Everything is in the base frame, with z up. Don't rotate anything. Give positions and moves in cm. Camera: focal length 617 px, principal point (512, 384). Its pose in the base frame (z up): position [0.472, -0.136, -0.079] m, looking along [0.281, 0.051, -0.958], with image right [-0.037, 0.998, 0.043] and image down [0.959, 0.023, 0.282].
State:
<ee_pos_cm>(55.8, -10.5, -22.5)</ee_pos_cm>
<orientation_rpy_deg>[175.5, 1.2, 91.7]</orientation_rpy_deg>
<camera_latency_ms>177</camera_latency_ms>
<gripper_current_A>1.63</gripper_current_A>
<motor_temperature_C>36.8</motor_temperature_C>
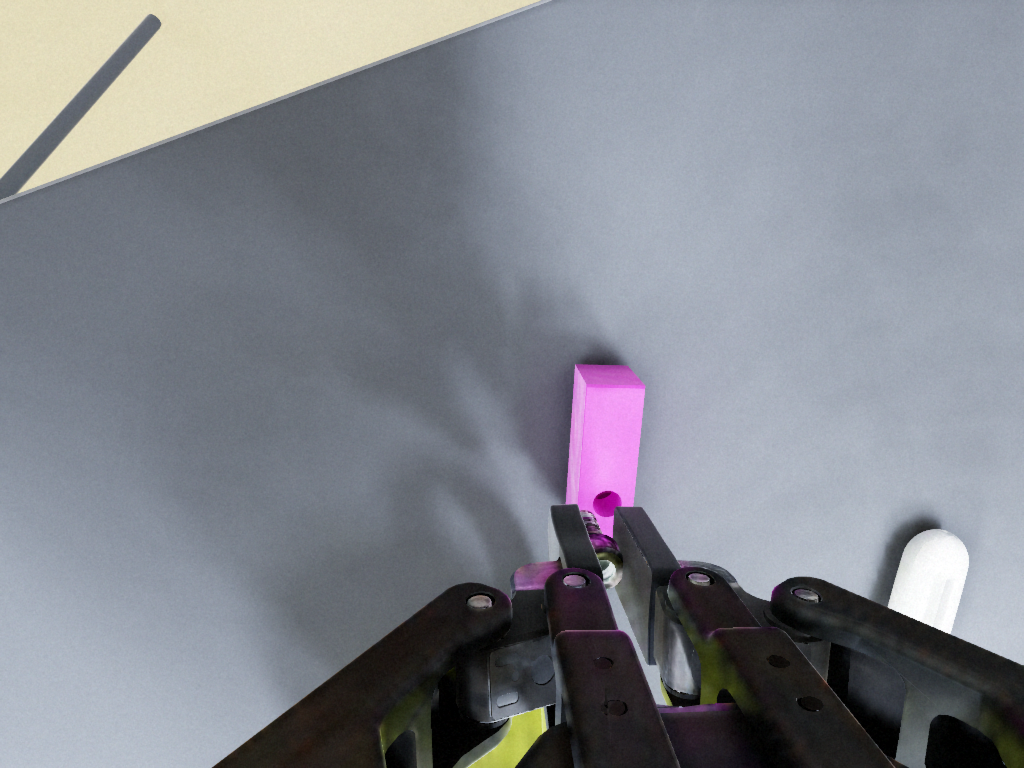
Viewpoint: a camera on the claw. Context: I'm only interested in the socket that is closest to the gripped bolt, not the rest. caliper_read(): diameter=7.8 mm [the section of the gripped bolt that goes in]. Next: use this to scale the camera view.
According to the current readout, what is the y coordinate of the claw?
-10.5

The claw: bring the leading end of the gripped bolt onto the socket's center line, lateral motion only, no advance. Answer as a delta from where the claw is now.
(-0.3, 0.8, 0.0)

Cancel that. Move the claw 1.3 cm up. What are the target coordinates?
(55.8, -10.5, -21.2)
